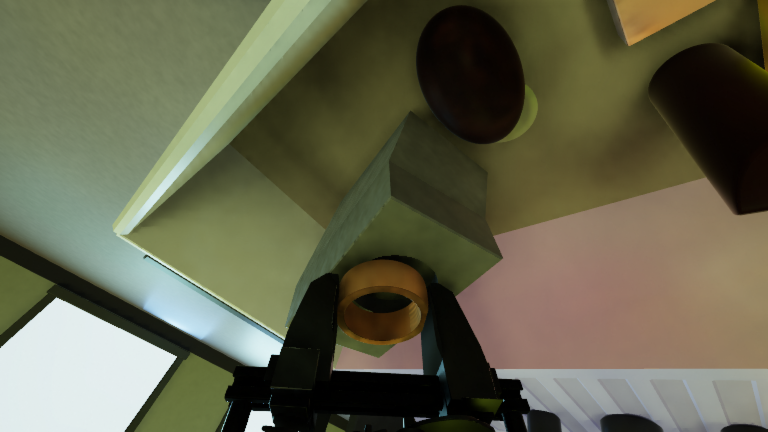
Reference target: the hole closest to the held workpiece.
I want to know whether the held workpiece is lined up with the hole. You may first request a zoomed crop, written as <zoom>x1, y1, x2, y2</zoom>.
<zoom>270, 180, 470, 380</zoom>
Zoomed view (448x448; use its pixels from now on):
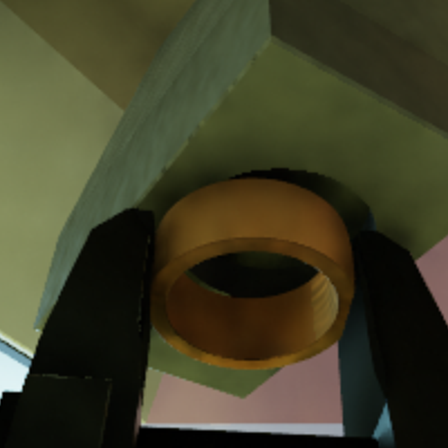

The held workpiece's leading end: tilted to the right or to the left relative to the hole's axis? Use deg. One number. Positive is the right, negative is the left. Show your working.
Leading end at (251, 248)
10 mm back along its center line: (252, 288)
If it were straight, that would be at (252, 289)
The difference has a component of 0.1 px to the left
At about 5.15 px/mm, that's 0.1 / 5.15 = 0.0 mm
Its tail end leans asin(0.0 / 10) = 0° that way
Answer: 0

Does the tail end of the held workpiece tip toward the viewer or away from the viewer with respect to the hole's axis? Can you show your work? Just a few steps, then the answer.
If it were straight, the held workpiece would be seen about 51° from end-on
It's seen about 49° from end-on
Its tail end leans 51 - 49 = 2° toward the viewer, so its leading end points away from the viewer
Answer: Toward

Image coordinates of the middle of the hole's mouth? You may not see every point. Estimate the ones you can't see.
(276, 240)

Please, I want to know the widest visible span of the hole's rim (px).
201 px

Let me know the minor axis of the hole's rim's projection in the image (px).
132 px

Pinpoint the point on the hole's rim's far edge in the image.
(277, 301)

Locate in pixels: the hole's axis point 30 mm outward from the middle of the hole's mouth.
(282, 377)

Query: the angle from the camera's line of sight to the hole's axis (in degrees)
50 degrees

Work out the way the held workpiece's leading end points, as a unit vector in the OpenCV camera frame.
[-0.01, -0.58, 0.82]

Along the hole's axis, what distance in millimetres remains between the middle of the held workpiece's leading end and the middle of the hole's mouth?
1.9 mm

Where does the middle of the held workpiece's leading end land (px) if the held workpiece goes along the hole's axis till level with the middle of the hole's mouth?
(251, 240)

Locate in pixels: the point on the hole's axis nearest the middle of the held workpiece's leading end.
(276, 248)
